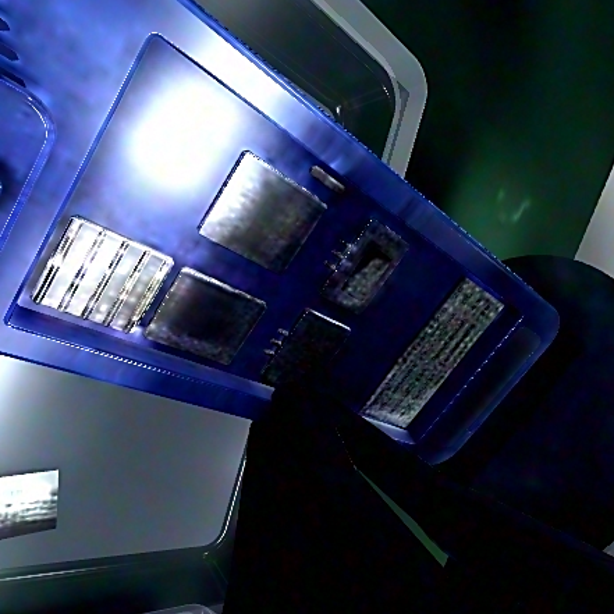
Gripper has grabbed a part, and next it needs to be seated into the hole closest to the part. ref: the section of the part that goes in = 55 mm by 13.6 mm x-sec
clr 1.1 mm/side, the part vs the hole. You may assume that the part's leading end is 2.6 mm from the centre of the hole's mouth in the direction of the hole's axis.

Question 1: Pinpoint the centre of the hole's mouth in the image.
[500, 407]
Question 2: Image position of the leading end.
[492, 386]
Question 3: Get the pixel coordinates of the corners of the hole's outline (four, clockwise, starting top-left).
[546, 310], [587, 343], [456, 499], [428, 459]
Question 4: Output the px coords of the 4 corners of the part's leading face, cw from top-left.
[534, 308], [564, 332], [451, 463], [431, 432]
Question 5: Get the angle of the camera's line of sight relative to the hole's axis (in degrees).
33°
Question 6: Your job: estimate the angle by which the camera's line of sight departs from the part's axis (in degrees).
40°
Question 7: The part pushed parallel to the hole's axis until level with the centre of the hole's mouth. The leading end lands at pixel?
[497, 387]
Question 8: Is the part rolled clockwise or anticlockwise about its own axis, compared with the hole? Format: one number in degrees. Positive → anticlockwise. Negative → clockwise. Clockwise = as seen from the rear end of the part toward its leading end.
0
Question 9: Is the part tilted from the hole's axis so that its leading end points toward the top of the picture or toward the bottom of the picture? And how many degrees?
down, 6°
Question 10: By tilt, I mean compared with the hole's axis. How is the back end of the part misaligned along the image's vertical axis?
Tilted up
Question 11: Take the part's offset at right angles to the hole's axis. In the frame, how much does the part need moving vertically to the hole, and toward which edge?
5 mm, toward the bottom edge
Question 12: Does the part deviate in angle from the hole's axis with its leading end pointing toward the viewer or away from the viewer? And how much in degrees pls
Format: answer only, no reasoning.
toward, 5°
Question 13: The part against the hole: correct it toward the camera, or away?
toward the camera
